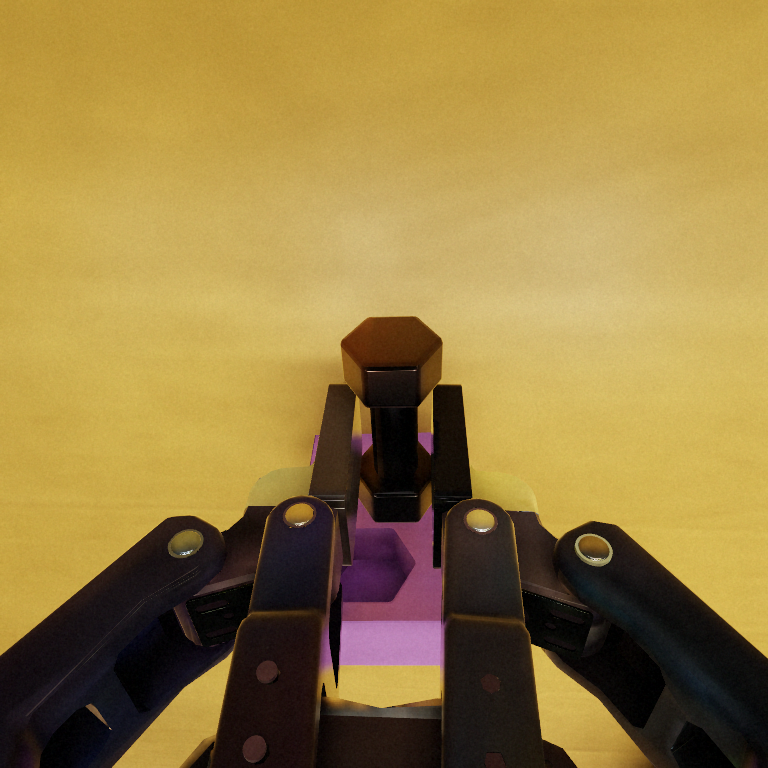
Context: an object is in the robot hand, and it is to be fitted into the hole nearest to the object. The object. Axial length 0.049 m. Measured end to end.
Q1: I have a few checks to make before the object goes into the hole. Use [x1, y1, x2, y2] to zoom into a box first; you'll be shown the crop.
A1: [220, 230, 610, 620]
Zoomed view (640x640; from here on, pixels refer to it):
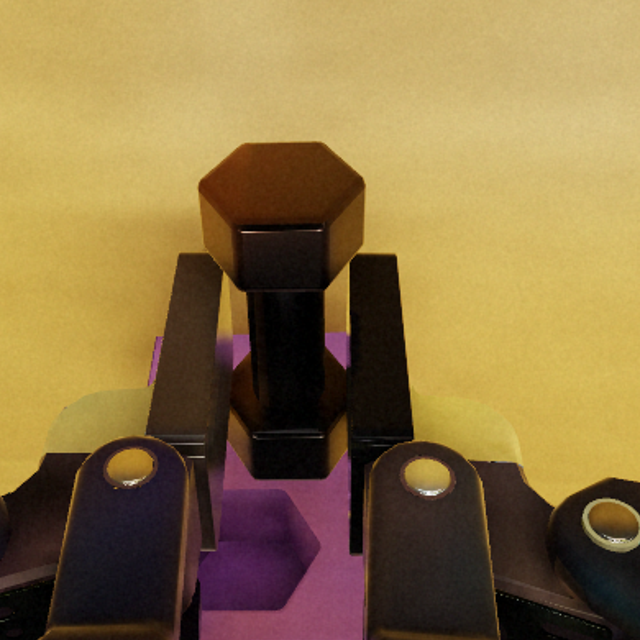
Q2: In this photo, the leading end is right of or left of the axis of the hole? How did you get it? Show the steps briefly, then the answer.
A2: Leading end at (290, 437), hole at (243, 546)
Gap along the axis ≈ 28.4 mm
Pushed straight in, it lands at (297, 543)
Its miss has a component of 54.2 px right
Scale that way ≈ 5.68 px/mm
Offset = 54.2 / 5.68 = 9.5 mm
Final answer: right
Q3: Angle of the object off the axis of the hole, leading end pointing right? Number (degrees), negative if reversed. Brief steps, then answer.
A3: Leading end at (290, 437)
30 mm back along its center line: (285, 293)
If it were straight, that would be at (281, 293)
The difference has a component of 4.0 px right
At about 7.21 px/mm, that's 4.0 / 7.21 = 0.6 mm
Its back end leans asin(0.6 / 30) = 1° that way, so its leading end points left
Final answer: -1
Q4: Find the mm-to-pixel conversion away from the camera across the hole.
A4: 4.9
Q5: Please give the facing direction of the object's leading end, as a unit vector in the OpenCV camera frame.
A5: [0.04, 0.78, 0.62]
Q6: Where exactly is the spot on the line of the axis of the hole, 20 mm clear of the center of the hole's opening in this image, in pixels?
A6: (234, 474)
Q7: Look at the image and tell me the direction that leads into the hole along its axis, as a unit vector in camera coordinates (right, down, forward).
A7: [0.06, 0.78, 0.62]
